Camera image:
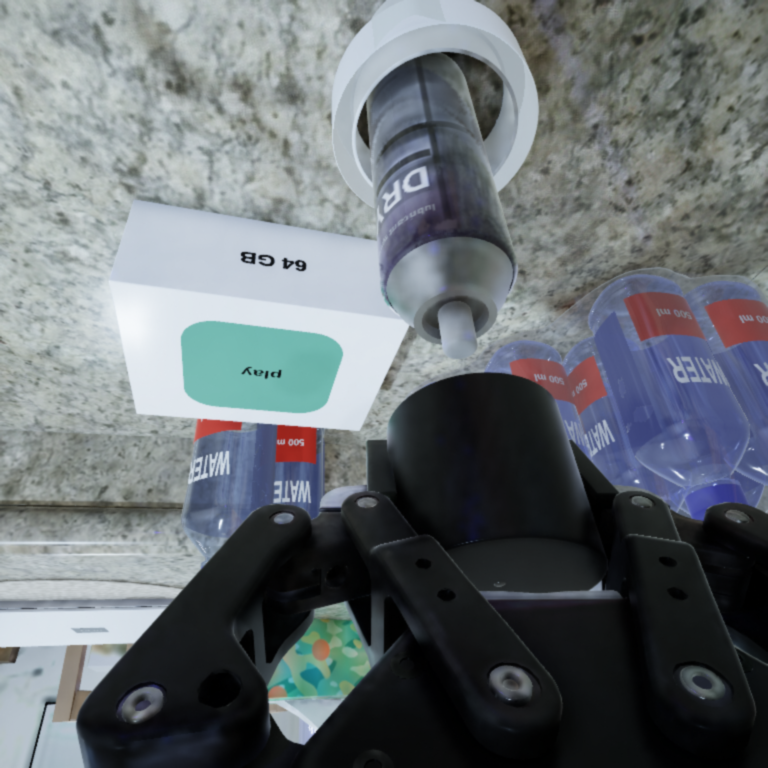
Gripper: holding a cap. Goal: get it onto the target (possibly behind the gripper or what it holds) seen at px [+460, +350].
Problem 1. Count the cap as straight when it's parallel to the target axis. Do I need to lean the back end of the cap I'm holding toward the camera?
No.
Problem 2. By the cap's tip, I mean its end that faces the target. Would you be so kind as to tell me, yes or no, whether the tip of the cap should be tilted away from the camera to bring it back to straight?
No
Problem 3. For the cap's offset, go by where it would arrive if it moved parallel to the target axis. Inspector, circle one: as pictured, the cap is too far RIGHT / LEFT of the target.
Left
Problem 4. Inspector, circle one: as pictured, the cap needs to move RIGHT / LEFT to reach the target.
Right
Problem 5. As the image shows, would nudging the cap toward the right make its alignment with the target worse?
No
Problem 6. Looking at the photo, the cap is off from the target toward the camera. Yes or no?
Yes
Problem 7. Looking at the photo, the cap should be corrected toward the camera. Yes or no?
No
